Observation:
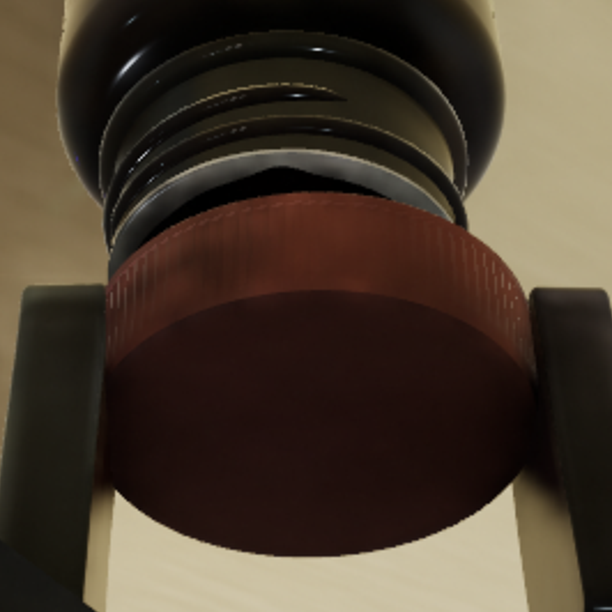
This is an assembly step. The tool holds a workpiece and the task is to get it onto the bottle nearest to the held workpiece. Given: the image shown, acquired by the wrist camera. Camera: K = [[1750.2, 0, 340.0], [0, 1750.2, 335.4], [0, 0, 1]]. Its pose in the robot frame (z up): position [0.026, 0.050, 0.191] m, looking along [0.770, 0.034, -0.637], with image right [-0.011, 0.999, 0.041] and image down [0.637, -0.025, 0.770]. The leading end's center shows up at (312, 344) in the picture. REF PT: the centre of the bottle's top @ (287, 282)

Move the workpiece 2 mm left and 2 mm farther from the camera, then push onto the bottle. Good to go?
Yes. It's already straight, so go ahead.

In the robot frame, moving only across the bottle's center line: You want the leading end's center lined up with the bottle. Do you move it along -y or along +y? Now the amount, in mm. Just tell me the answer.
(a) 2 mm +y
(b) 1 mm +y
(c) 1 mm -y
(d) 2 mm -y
d

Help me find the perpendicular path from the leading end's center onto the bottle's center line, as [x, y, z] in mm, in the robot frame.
[1.6, -2.1, 0.0]

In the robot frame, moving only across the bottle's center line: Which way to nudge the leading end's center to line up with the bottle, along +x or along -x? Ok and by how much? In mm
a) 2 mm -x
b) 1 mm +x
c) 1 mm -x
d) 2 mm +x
d

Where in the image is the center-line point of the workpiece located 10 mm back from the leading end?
(314, 430)

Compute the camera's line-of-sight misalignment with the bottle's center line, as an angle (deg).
49

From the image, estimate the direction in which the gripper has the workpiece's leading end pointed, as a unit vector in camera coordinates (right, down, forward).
[-0.03, -0.77, 0.64]

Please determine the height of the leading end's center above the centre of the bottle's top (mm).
9

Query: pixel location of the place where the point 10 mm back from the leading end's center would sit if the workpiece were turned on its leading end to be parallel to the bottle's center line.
(315, 431)

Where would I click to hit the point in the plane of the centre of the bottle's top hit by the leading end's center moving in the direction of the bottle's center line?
(309, 271)
